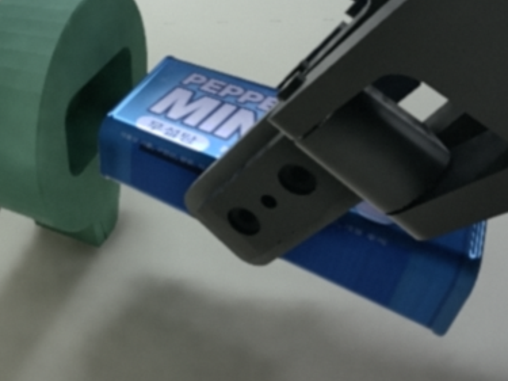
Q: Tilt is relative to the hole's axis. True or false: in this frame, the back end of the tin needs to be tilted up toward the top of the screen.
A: True
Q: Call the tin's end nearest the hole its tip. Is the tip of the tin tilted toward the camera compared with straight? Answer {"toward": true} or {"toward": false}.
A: {"toward": false}
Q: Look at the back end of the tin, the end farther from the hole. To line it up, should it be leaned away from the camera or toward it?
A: Away
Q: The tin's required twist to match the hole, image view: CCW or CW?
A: CW
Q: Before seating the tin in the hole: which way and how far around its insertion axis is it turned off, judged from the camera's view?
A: counterclockwise 7°
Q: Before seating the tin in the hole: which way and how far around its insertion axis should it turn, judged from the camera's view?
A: clockwise 7°
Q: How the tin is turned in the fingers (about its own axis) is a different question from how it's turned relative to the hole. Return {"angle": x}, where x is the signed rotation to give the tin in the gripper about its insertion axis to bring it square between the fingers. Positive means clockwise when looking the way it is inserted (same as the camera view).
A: {"angle": 9}
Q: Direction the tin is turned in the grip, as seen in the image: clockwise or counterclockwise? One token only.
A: counterclockwise
